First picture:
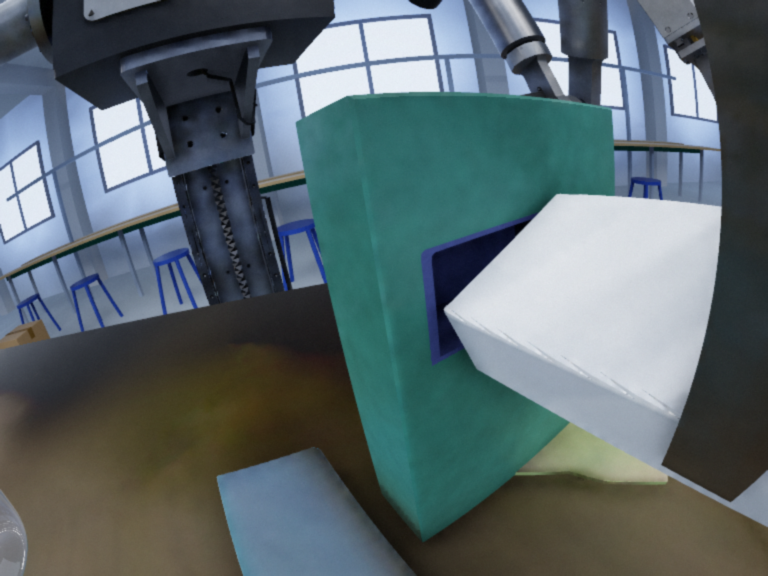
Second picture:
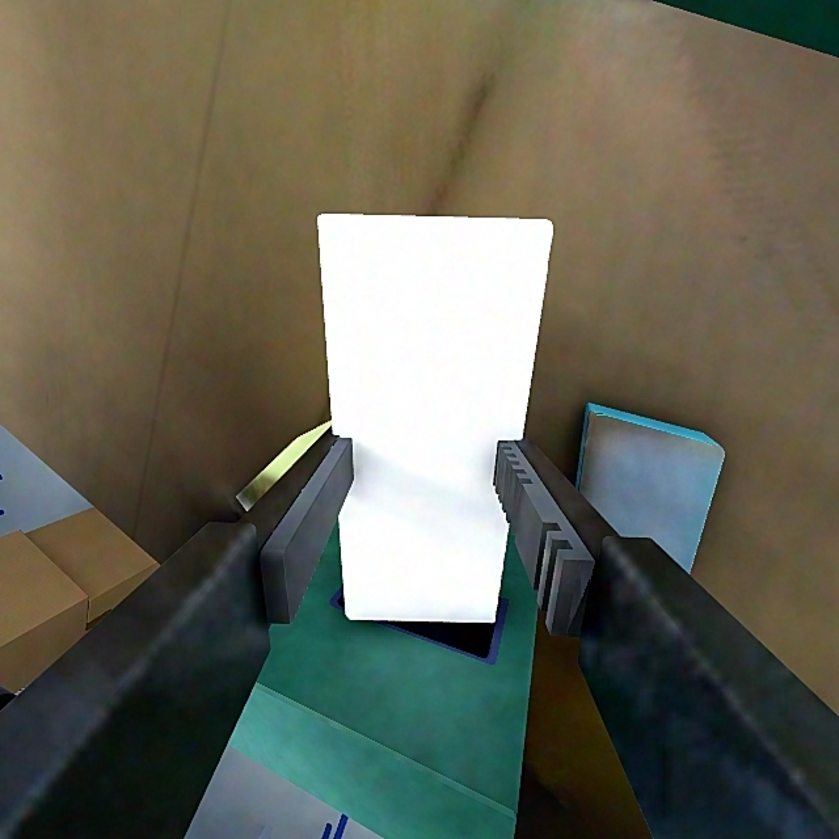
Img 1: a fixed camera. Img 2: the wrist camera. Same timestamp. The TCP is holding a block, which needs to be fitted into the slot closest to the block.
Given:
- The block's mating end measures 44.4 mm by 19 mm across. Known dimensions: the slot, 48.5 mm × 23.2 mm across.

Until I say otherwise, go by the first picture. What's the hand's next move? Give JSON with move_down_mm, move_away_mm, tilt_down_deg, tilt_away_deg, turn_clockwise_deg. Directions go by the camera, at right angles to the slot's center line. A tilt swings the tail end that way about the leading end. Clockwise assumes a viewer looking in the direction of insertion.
{"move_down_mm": 0.1, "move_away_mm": 0.6, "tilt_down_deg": 3, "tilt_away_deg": 4, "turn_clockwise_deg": 22}
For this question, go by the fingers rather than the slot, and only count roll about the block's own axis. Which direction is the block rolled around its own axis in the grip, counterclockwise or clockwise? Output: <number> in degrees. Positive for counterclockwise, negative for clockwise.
1
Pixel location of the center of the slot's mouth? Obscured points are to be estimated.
[514, 272]
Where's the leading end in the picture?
[520, 274]
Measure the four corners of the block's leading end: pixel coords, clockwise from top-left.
[554, 190], [572, 250], [474, 367], [440, 308]
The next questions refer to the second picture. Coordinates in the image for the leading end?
[420, 597]
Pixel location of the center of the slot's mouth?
[419, 601]
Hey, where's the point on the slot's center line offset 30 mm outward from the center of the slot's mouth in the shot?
[421, 518]
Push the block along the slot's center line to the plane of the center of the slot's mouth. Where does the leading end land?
[420, 603]
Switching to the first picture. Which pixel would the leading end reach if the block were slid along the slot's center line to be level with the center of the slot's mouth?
[512, 272]
